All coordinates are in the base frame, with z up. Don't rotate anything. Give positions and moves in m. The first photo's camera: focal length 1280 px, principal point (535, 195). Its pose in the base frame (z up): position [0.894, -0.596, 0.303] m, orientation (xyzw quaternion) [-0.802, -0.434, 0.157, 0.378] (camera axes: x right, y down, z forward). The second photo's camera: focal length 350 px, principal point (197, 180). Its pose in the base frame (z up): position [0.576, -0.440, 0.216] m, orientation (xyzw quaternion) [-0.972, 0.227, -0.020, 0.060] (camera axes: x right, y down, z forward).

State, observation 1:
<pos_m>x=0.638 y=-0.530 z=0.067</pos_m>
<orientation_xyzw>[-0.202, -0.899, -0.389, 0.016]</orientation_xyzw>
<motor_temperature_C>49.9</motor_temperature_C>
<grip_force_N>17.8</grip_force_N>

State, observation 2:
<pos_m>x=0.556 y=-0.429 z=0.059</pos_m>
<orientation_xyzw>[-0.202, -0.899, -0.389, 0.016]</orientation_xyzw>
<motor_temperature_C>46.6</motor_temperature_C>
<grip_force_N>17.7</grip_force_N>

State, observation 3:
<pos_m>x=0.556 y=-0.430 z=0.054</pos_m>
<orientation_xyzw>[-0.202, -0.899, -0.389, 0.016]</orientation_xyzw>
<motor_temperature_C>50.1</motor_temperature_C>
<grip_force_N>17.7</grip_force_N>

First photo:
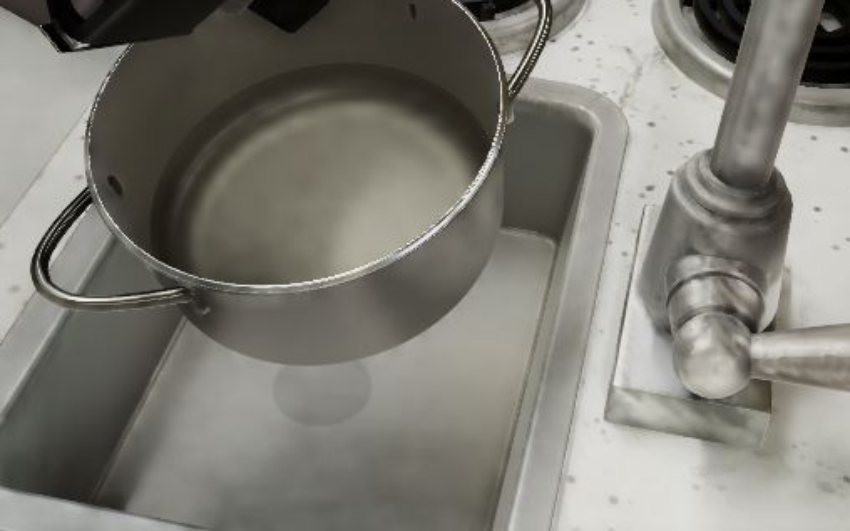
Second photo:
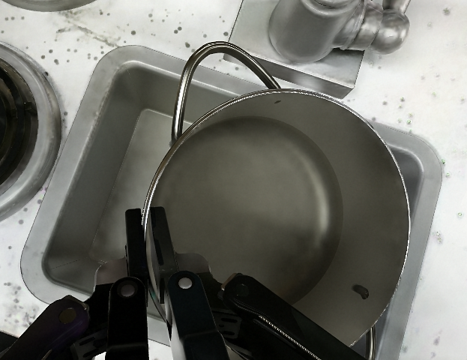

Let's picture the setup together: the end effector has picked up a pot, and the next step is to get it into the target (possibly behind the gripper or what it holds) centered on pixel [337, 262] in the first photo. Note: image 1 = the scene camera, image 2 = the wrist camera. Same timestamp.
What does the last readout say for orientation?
[-0.202, -0.899, -0.389, 0.016]
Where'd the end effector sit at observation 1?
x=0.638 y=-0.530 z=0.067
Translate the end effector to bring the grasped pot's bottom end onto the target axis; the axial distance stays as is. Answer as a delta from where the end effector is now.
x=0.000 y=0.001 z=0.000
